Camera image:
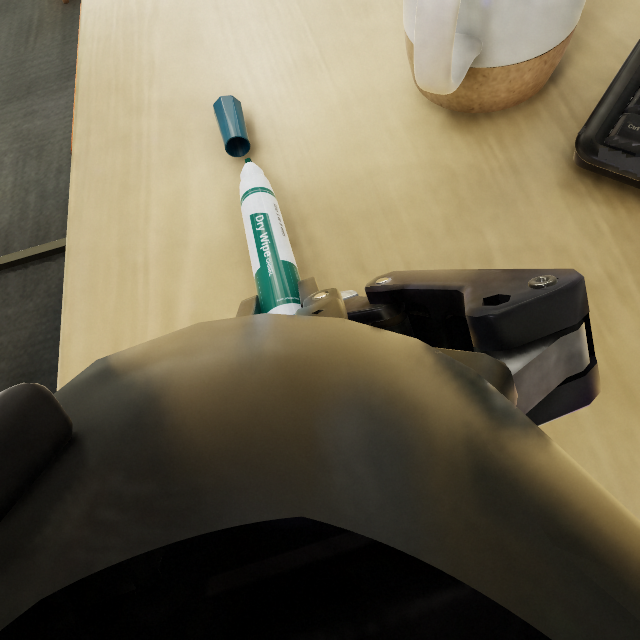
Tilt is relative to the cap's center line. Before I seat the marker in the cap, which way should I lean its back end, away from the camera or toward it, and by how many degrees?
Away from the camera, by 9 degrees.

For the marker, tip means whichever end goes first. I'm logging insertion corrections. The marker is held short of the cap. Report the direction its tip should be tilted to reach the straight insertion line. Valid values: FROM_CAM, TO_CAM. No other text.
TO_CAM

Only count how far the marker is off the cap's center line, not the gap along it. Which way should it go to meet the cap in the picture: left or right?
Left

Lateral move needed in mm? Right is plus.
-3.8 mm

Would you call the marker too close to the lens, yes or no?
Yes

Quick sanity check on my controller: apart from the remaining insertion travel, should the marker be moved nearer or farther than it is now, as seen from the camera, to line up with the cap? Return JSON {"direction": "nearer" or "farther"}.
{"direction": "farther"}

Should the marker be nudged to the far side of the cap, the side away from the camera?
Yes
